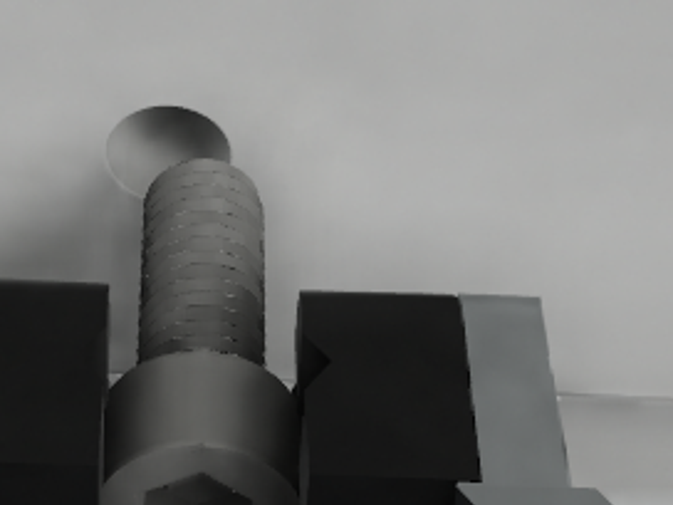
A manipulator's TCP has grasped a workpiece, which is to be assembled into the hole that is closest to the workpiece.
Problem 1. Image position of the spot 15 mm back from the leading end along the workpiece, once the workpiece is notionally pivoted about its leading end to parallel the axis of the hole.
x=197, y=357

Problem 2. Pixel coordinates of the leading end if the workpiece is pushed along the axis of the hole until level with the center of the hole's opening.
x=207, y=124

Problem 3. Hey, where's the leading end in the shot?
x=203, y=204

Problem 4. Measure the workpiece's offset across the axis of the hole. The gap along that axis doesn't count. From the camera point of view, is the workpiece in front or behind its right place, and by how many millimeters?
In front, 3.2 mm

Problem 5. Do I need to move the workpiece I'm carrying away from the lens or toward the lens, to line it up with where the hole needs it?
I need to move it away from the lens.

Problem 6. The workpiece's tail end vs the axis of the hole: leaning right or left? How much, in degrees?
1° right

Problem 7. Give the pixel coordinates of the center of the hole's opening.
x=168, y=156

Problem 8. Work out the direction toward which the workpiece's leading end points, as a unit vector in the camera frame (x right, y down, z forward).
[0.05, -0.57, 0.82]
